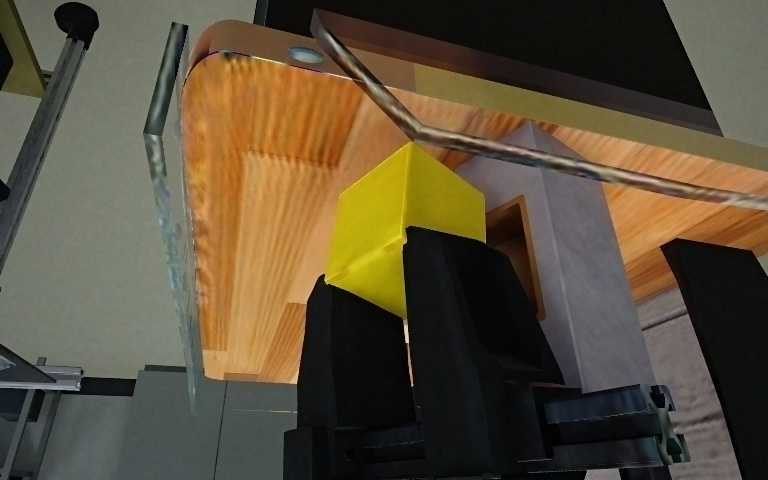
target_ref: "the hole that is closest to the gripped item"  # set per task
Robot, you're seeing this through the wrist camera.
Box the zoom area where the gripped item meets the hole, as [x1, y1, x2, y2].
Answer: [310, 100, 580, 370]
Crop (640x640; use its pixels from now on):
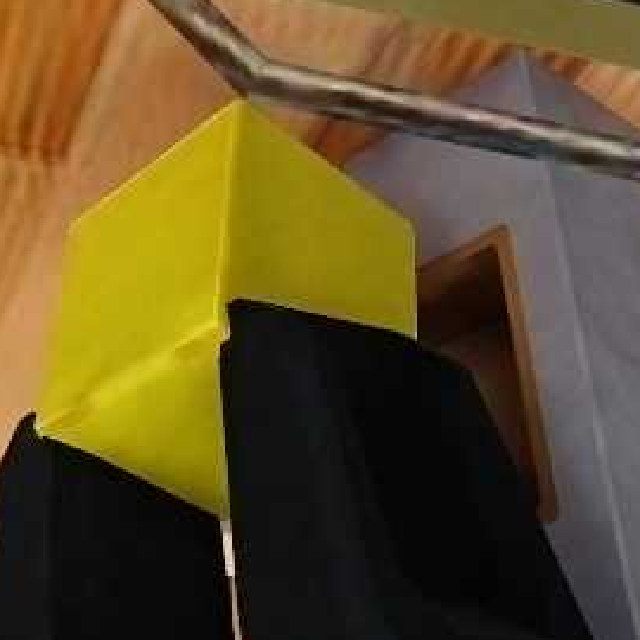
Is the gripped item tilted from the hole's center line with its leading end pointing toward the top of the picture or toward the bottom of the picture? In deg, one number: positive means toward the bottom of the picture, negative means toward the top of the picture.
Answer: +8
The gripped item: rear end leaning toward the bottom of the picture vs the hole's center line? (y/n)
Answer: no
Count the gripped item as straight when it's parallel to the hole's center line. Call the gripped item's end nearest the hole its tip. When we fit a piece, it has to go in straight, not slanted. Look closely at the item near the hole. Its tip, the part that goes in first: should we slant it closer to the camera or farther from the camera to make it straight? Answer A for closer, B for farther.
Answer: B
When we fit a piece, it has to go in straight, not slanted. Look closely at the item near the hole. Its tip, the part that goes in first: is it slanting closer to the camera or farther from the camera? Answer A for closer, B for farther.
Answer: A
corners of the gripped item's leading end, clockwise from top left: [241, 324], [416, 223], [424, 451], [226, 532]
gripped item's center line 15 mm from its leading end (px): [224, 322]
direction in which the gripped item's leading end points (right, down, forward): [0.76, 0.43, 0.49]
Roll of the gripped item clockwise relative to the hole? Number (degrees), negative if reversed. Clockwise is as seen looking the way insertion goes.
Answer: -2
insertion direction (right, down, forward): [0.78, 0.28, 0.56]
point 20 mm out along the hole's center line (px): [289, 370]
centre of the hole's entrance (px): [406, 412]
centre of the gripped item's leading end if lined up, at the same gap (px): [318, 380]
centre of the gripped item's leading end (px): [320, 378]
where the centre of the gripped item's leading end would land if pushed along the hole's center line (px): [409, 411]
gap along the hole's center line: 15.3 mm
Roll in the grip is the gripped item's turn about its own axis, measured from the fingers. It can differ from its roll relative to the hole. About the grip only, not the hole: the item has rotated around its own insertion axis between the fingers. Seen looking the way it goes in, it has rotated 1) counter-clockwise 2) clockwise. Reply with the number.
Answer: 1
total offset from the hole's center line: 0.4 mm
